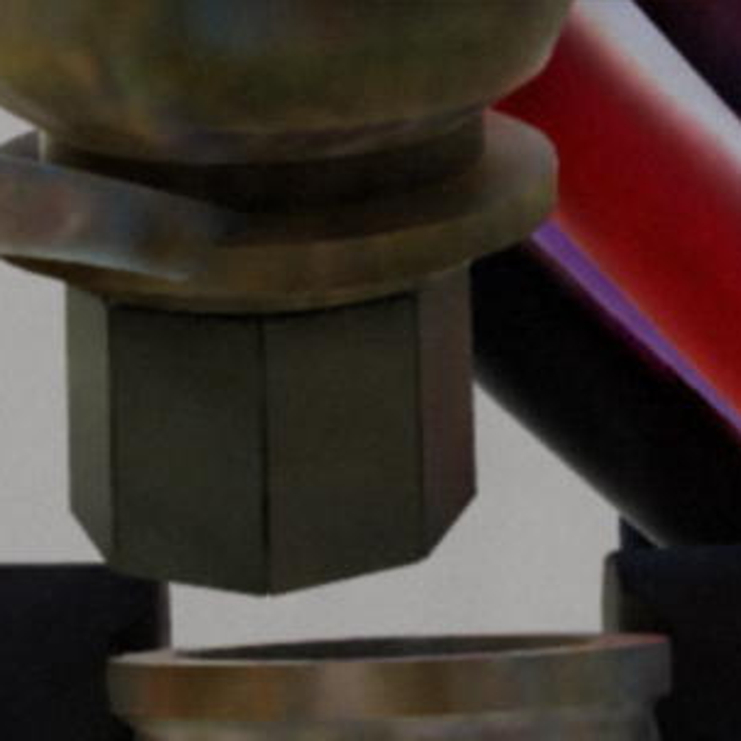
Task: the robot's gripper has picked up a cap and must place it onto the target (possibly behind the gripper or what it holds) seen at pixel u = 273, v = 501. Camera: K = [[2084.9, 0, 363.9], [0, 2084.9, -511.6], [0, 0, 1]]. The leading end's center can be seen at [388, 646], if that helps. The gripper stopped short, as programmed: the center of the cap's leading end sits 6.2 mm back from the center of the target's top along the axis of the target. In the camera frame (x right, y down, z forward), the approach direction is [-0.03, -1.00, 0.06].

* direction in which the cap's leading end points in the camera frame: [-0.03, -0.89, 0.45]
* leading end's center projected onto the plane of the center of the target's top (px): [382, 465]
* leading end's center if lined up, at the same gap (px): [278, 689]

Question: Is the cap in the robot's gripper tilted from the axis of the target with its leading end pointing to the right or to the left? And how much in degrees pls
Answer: 0°

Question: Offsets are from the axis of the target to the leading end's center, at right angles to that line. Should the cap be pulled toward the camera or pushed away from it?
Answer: pulled

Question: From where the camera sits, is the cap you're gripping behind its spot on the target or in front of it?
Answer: Behind

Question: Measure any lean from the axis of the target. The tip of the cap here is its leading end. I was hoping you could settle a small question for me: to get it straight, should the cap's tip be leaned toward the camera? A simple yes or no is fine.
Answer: Yes

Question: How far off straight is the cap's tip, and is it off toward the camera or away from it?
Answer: 23°, away from the camera
